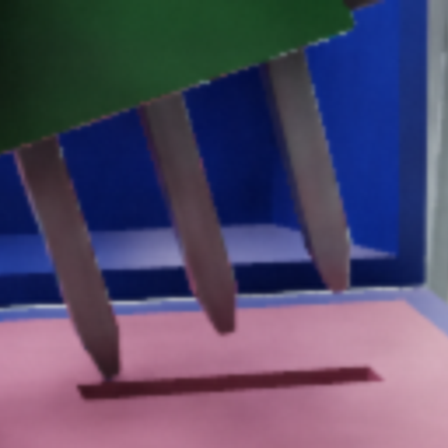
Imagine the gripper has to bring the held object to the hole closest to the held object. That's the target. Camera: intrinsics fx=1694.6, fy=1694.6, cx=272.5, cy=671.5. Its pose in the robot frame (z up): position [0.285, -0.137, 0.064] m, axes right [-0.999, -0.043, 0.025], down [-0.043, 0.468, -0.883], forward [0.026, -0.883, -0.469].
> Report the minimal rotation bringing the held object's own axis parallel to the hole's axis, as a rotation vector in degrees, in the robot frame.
[5, -16, 0]
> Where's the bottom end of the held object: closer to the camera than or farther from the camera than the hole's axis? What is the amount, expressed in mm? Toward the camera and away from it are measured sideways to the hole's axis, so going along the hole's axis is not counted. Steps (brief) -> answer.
Lower end at (227, 333), hole at (232, 382)
Gap along the axis ≈ 3.5 mm
Pushed straight in, it lands at (226, 374)
Its miss has a component of 8.5 px farther from the camera
Scale that way ≈ 3.89 px/mm
Offset = 8.5 / 3.89 = 2.2 mm
Answer: 2.2 mm farther
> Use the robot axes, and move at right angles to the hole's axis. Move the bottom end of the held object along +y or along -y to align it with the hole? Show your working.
Move right ≈ 0.5 mm, along [-1.00, -0.06, 0.00]
Move farther from the camera ≈ -2.2 mm, along [0.06, -1.00, 0.00]
y: 0.5 × -0.06 + -2.2 × -1.0 = 2.2 mm
Answer: +y
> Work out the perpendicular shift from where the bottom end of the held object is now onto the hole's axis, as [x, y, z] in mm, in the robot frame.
[-0.6, 2.1, 0.0]
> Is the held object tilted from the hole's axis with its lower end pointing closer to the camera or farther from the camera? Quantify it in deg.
4 degrees farther
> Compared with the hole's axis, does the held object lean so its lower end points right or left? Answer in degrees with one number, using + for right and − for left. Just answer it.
16
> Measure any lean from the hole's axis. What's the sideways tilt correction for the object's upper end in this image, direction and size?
Right, 16°
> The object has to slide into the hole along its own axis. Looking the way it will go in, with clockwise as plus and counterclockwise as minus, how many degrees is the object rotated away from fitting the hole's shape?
-2°
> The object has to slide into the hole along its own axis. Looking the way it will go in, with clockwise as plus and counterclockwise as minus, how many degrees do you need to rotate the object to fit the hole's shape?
+2°
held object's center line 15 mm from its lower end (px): (174, 152)
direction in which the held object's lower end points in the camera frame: [0.26, 0.82, 0.51]
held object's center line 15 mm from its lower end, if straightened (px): (229, 142)
